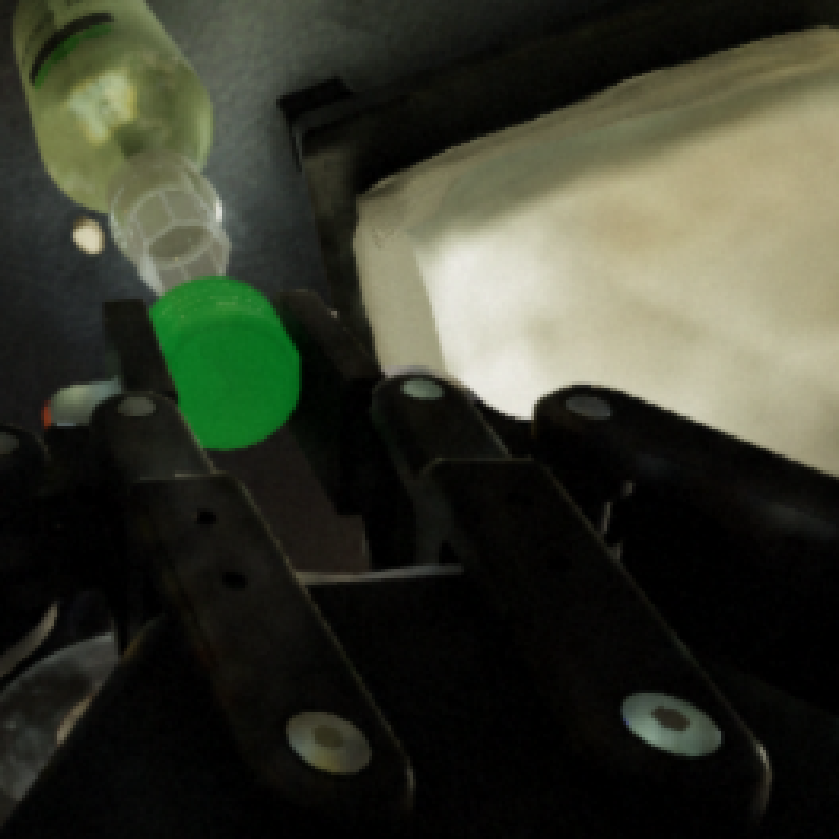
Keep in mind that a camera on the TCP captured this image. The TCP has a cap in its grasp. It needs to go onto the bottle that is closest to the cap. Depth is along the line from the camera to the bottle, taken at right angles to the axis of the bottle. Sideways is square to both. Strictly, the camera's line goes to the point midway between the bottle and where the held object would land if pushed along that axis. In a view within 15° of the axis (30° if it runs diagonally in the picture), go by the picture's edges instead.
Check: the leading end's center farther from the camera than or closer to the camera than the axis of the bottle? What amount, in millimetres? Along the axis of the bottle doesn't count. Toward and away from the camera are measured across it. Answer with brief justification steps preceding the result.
Leading end at [207, 338], bottle at [184, 259]
Gap along the axis ≈ 31.7 mm
Pushed straight on, it lands at [167, 248]
Its miss has a component of 17.0 px closer to the camera
Scale that way ≈ 3.96 px/mm
Offset = 17.0 / 3.96 = 4.3 mm
Answer: 4.3 mm closer
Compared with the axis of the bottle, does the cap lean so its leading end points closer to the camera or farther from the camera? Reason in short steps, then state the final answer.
If it were straight, the cap would be seen about 40° from end-on
It's seen about 27° from end-on
Its tail end leans 40 - 27 = 13° closer to the camera, so its leading end points farther from the camera
Answer: Farther
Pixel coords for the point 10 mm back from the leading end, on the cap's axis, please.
[218, 363]
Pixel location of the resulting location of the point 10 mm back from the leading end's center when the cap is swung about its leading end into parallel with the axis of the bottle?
[222, 373]
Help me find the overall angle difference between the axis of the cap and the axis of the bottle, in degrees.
12
